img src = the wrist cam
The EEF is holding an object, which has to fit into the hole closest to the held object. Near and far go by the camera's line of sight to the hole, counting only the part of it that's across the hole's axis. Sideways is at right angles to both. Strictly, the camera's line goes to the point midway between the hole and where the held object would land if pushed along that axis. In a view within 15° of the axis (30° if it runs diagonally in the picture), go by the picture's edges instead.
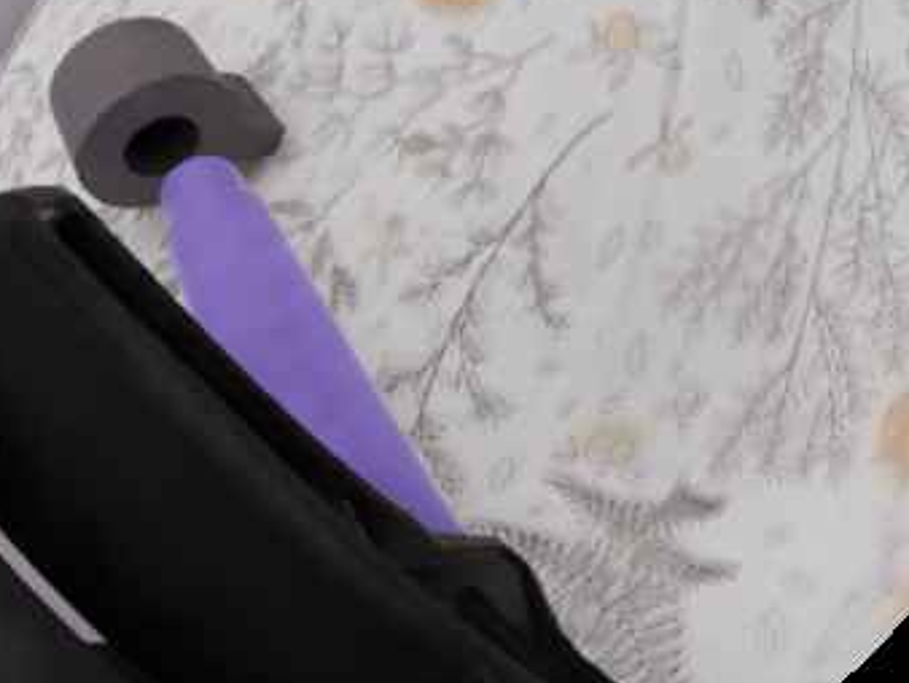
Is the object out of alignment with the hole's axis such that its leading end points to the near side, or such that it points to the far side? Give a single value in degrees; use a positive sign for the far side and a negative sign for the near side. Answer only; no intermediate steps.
10
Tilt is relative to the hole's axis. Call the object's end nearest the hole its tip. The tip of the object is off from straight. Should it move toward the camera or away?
toward
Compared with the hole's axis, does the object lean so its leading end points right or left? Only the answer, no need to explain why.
right
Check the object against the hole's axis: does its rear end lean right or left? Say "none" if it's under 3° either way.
left
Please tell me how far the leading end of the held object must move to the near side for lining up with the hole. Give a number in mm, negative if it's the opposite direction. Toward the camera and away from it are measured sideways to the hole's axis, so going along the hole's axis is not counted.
-3.5
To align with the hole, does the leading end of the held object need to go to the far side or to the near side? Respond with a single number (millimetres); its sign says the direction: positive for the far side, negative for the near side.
3.5
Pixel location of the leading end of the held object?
(199, 186)
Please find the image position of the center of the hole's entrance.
(162, 147)
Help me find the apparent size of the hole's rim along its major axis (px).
81
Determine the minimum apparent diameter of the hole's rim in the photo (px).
53
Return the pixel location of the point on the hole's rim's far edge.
(175, 169)
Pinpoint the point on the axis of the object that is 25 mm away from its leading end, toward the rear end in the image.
(224, 241)
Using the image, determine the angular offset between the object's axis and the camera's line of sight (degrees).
43
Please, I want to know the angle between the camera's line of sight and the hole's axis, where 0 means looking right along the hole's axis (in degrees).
48
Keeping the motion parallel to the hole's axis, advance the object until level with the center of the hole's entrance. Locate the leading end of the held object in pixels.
(168, 135)
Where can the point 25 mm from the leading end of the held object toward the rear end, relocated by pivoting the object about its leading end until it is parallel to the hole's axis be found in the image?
(235, 246)
